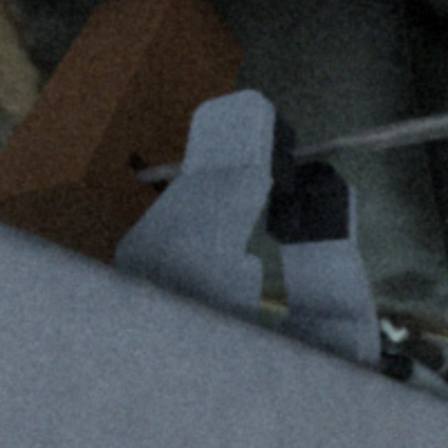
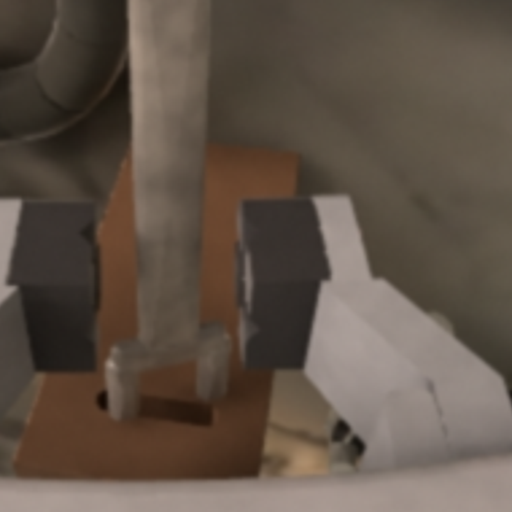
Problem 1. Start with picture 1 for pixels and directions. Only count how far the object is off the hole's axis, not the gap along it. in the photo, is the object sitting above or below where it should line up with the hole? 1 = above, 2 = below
2
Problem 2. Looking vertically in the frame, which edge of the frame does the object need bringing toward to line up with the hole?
The top edge
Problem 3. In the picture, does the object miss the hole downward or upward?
It misses downward in the picture.
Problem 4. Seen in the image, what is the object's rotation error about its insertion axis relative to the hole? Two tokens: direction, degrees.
anticlockwise 27
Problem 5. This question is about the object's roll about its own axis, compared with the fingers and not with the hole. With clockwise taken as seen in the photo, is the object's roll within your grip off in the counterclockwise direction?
Yes
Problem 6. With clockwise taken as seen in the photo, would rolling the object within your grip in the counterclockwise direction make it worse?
Yes
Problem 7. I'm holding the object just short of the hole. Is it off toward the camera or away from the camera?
It's off away from the camera.
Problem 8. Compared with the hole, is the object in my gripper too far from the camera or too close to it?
It's too far from the camera.
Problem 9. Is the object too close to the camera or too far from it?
Too far
